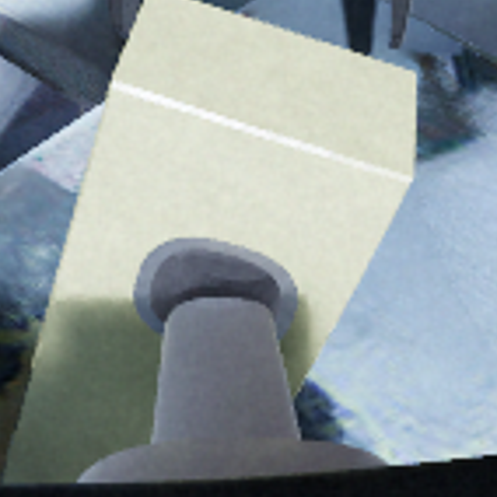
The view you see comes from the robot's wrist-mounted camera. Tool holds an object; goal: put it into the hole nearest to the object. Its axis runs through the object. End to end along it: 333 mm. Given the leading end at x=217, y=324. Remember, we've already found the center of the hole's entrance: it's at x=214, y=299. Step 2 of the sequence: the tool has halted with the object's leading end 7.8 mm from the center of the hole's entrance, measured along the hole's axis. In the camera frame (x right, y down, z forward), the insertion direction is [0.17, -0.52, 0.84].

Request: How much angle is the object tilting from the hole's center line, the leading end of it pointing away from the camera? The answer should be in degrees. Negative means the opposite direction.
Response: -12
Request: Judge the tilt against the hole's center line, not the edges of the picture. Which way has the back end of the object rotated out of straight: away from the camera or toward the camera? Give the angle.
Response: Away from the camera, 12°
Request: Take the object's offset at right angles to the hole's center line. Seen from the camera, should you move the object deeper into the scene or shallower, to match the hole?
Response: Deeper
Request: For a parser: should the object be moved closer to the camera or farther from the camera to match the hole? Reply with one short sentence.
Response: It should be moved farther from the camera.
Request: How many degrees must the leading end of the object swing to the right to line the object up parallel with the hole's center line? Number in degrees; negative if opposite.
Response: 14
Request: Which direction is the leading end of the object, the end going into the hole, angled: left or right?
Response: left
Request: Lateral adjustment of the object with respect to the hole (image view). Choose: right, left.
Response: Left
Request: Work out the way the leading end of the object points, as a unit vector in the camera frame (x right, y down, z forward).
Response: [-0.04, -0.71, 0.71]
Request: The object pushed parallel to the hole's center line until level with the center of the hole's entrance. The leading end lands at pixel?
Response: x=225, y=288
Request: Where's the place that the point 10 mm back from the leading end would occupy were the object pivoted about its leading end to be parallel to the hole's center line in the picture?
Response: x=207, y=372
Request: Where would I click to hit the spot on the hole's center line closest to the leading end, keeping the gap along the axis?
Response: x=206, y=334
